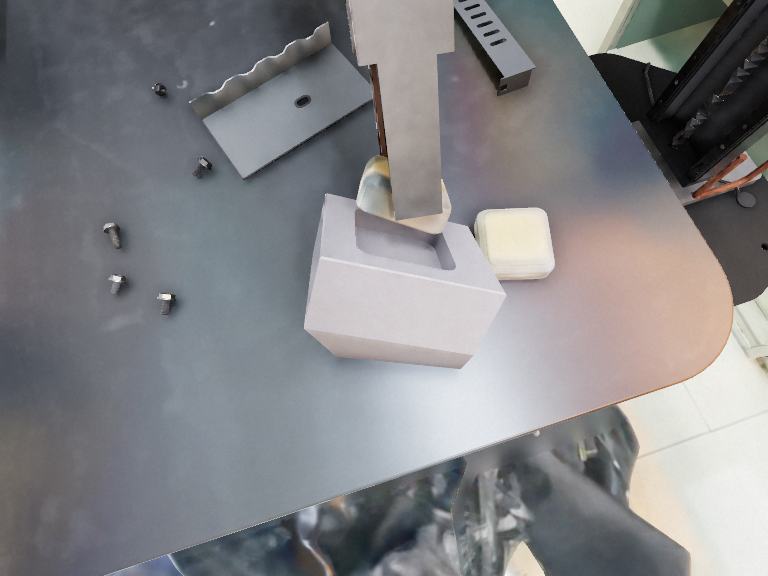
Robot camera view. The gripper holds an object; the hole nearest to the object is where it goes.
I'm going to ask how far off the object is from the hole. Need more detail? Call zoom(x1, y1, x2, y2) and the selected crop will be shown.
zoom(290, 140, 510, 360)
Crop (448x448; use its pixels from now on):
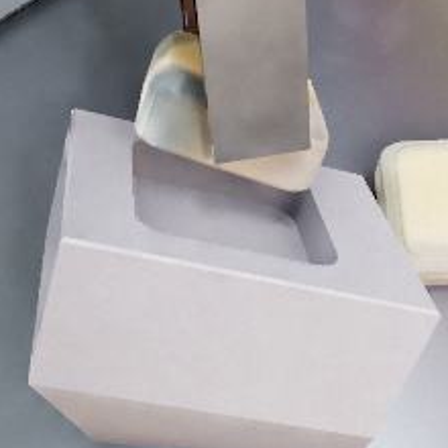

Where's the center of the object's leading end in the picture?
[220, 137]

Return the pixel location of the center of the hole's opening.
[230, 198]

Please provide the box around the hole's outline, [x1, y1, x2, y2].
[130, 135, 345, 271]

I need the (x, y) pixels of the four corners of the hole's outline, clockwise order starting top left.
[130, 135], [304, 175], [345, 271], [134, 227]

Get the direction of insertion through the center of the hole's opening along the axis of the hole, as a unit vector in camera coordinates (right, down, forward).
[-0.27, 0.80, 0.53]

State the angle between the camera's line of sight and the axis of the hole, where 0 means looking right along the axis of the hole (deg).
65.5°

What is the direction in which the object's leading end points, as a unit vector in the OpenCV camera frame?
[-0.33, 0.80, 0.50]

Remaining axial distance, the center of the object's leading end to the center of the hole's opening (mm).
3.0 mm

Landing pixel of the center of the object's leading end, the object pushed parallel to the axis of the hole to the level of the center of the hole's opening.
[216, 150]

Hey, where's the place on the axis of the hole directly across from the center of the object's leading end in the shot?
[235, 183]

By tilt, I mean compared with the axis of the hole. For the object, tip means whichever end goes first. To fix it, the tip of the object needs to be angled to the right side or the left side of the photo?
It needs to be angled to the right side.

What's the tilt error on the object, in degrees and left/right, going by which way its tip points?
3.2° left

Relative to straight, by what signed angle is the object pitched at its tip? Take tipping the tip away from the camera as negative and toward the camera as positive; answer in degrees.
+1.7°

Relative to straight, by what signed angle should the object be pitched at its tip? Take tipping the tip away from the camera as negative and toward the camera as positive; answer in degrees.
-1.7°

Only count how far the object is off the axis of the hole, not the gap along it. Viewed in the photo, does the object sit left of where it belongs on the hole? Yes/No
Yes

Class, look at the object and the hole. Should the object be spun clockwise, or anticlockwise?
anticlockwise

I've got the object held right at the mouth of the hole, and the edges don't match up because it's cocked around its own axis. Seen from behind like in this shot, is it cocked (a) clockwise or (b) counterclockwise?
a

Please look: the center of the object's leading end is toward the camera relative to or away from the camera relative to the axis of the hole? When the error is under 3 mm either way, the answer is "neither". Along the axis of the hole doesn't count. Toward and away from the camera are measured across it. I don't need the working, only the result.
away
